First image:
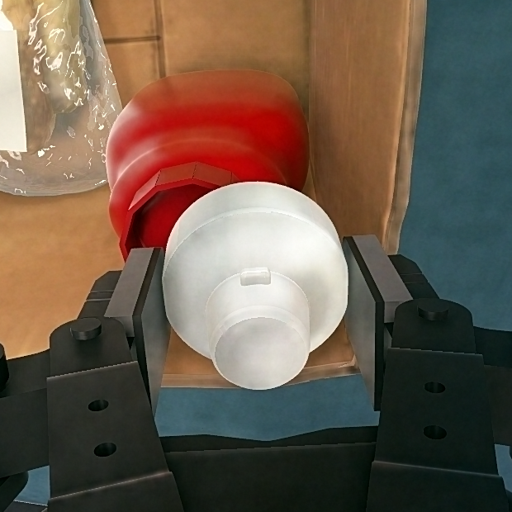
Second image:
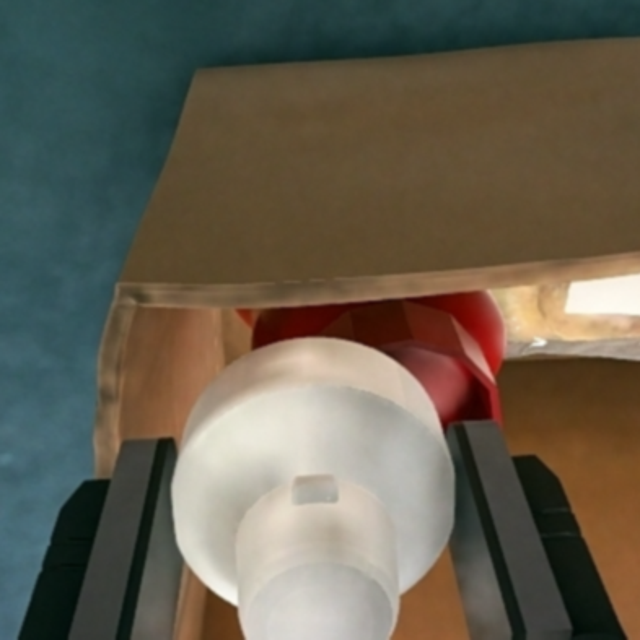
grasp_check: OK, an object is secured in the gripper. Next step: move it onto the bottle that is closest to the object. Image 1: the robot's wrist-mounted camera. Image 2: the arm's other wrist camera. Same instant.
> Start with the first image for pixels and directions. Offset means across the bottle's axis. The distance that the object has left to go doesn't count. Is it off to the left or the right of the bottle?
right
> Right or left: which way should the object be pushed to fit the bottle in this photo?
It should be pushed to the left.
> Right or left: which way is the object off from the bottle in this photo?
It's off to the right.
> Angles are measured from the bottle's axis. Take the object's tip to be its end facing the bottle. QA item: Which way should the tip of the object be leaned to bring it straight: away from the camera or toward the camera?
The tip should be leaned 5° away from the camera.
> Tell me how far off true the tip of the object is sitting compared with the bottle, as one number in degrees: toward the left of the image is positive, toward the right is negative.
2°
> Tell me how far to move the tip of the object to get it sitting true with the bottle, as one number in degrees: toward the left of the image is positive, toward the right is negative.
-2°
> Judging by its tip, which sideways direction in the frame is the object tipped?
Left
